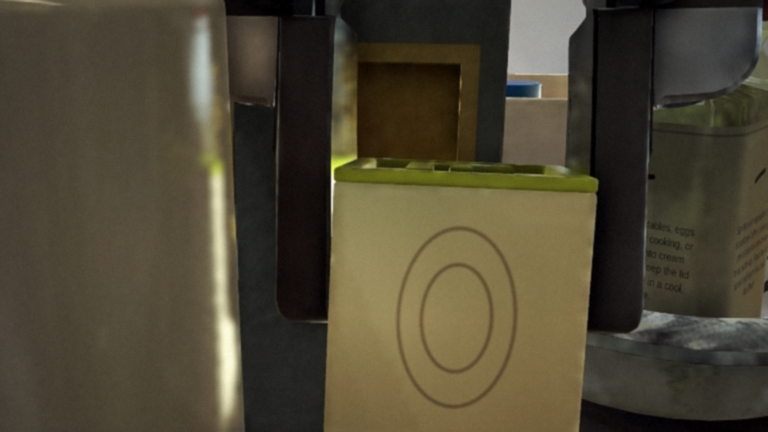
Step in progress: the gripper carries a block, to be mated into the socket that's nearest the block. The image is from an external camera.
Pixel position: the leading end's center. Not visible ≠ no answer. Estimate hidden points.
(453, 268)
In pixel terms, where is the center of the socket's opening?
(374, 152)
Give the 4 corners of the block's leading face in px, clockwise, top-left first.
(359, 155), (562, 165), (546, 380), (350, 366)
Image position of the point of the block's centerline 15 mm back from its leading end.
(453, 289)
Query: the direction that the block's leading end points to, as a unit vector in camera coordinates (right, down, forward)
[0.09, -0.11, 0.99]
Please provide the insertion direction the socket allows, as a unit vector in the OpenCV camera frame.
[0.08, -0.25, 0.96]
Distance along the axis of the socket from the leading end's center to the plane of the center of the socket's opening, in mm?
Unclear when looking along the axis: probably 19 to 35 mm. A look from the side would settle it.
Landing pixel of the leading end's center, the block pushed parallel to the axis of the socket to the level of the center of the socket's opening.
(453, 214)
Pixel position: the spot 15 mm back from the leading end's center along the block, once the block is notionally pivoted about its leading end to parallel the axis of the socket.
(453, 305)
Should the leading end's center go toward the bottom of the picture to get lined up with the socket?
no
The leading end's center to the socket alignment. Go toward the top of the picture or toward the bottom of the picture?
up
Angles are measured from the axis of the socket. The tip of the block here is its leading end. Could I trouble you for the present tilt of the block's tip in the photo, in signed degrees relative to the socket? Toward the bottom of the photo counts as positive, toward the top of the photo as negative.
+8°
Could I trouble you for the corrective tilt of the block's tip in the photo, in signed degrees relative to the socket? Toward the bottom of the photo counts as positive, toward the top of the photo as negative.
-8°
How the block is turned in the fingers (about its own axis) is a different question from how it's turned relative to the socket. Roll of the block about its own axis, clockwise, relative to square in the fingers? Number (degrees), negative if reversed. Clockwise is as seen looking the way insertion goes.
+2
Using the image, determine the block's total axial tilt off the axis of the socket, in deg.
8
